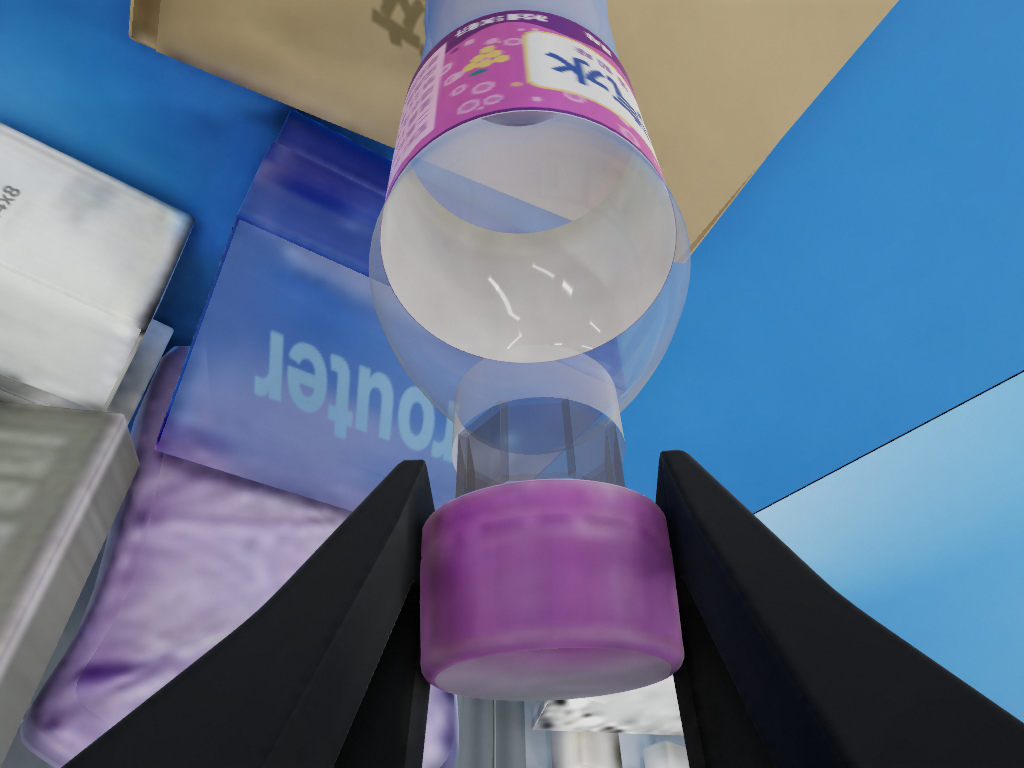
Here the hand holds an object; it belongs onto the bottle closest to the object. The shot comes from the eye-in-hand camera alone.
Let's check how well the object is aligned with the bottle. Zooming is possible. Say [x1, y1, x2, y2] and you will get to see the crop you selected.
[290, 270, 780, 760]
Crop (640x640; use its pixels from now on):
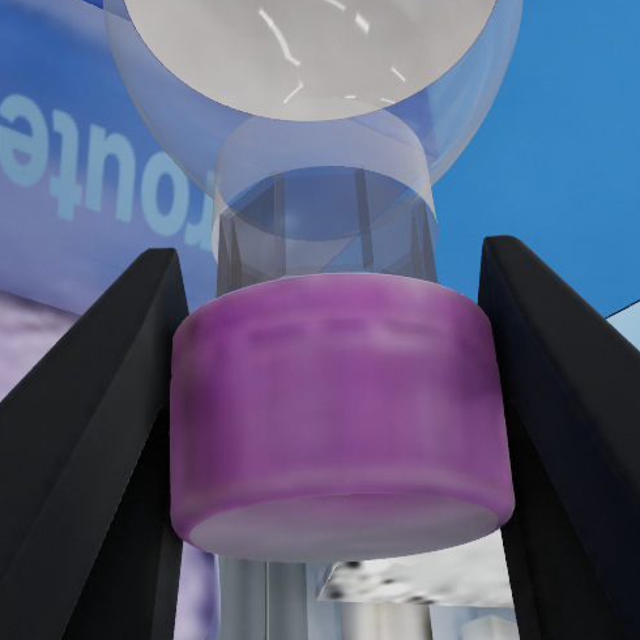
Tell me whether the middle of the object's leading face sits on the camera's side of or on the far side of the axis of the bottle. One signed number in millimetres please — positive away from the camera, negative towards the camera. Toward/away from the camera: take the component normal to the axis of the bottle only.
-7.6
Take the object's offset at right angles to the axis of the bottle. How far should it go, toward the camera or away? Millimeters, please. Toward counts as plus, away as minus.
-7.6 mm
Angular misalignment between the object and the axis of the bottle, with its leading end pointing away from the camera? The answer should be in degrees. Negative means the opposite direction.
-10
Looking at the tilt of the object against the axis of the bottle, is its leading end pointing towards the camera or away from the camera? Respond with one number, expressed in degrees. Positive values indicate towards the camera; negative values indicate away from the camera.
10
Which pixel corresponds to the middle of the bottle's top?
(329, 331)
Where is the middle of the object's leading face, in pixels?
(330, 343)
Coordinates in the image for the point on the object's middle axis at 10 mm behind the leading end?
(337, 449)
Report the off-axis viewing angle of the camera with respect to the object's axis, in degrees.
68
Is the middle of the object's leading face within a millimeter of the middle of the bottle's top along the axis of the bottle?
no
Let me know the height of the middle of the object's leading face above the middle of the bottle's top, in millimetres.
6.2
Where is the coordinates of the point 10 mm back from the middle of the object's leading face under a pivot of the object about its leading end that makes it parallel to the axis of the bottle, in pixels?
(336, 442)
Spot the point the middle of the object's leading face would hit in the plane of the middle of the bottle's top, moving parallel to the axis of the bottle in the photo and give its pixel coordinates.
(327, 289)
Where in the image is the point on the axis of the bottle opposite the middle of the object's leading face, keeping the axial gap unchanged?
(332, 383)
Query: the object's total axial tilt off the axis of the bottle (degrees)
10
